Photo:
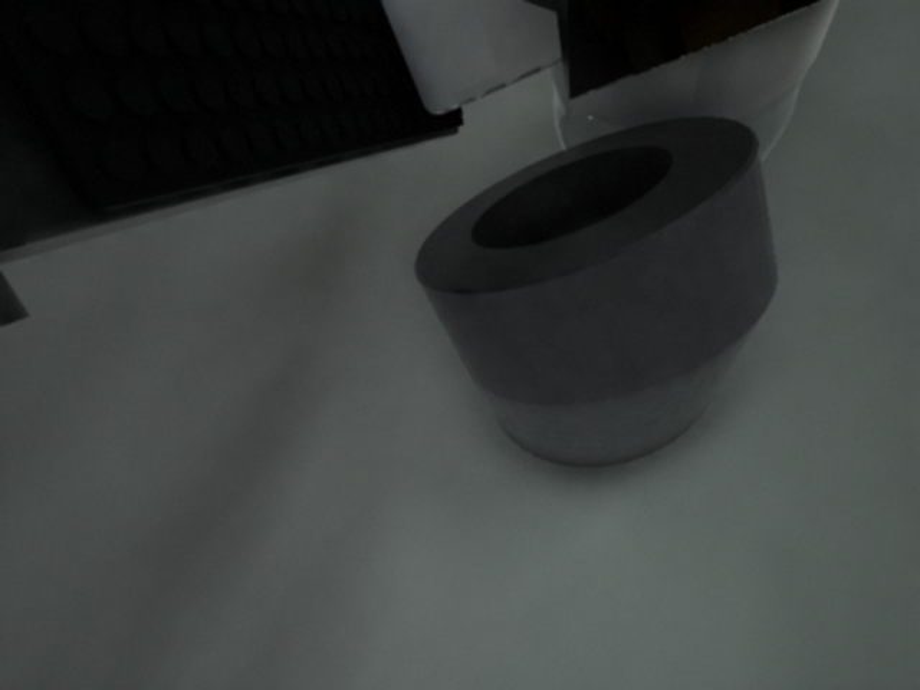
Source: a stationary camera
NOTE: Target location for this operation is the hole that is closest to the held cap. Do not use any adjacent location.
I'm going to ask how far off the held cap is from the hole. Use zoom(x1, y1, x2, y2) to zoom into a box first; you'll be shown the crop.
zoom(340, 0, 740, 400)
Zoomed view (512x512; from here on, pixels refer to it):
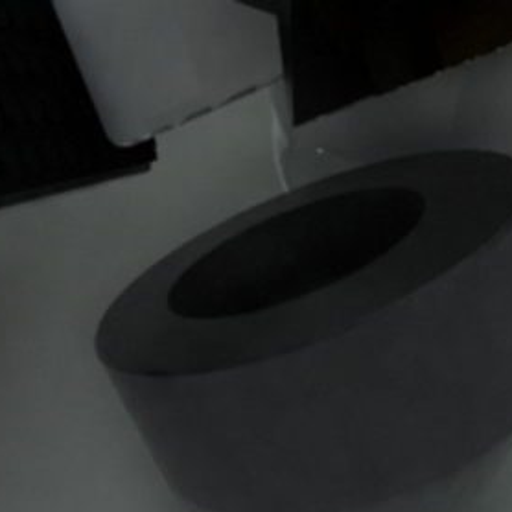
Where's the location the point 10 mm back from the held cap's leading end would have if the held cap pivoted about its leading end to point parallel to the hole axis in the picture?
(208, 5)
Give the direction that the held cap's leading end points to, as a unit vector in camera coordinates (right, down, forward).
[0.38, 0.83, 0.40]
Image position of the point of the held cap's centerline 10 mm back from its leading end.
(210, 5)
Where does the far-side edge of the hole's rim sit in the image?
(275, 215)
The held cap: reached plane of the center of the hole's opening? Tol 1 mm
no
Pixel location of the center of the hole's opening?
(286, 249)
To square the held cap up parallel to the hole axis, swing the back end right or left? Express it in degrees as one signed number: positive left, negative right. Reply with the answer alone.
+1
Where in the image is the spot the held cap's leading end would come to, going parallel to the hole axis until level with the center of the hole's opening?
(293, 253)
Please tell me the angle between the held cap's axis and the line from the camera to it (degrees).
89 deg
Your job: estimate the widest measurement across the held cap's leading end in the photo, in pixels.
288 px
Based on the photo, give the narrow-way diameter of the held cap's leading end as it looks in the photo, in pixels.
8 px
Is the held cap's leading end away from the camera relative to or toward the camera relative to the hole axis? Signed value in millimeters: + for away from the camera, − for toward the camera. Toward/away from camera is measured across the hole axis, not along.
-2.8
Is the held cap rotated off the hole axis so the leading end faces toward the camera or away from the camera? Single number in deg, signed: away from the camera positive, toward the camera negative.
-5
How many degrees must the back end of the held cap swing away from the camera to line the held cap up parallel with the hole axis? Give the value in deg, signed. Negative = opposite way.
-5
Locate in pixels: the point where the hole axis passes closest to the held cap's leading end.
(233, 95)
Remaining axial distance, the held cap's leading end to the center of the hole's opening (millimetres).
20.9 mm
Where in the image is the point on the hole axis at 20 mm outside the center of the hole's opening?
(235, 103)
